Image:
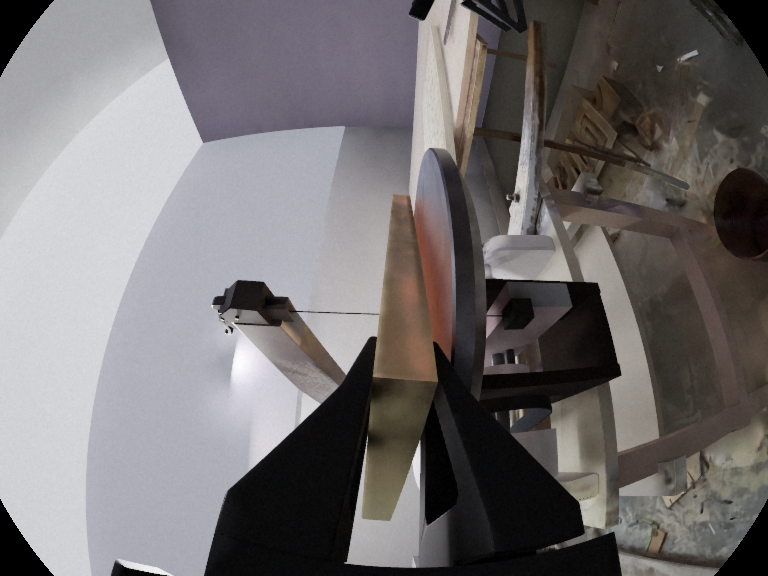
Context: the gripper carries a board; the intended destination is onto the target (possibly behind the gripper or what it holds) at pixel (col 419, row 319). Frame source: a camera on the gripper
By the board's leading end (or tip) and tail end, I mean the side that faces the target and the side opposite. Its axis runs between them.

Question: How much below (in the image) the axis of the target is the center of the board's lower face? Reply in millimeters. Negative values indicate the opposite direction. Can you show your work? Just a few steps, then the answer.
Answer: Leading end at (404, 321), target at (419, 319)
Gap along the axis ≈ 10.8 mm
Pushed straight on, it lands at (419, 321)
Its miss has a component of 1.9 px toward the bottom of the picture
Scale that way ≈ 1.36 px/mm
Offset = 1.9 / 1.36 = 1.4 mm
So: 1.4
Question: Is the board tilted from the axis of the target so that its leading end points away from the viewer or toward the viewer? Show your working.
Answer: If it were straight, the board would be seen about 87° from end-on
It's seen about 86° from end-on
Its tail end leans 87 - 86 = 1° toward the viewer, so its leading end points away from the viewer
So: away
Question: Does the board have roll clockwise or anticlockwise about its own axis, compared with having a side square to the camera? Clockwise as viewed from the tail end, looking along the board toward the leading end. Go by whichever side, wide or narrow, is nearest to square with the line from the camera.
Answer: clockwise
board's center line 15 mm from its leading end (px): (384, 319)
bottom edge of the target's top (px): (413, 470)
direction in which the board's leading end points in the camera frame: [1.00, 0.09, 0.00]
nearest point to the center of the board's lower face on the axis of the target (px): (404, 319)
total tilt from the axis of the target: 4 degrees
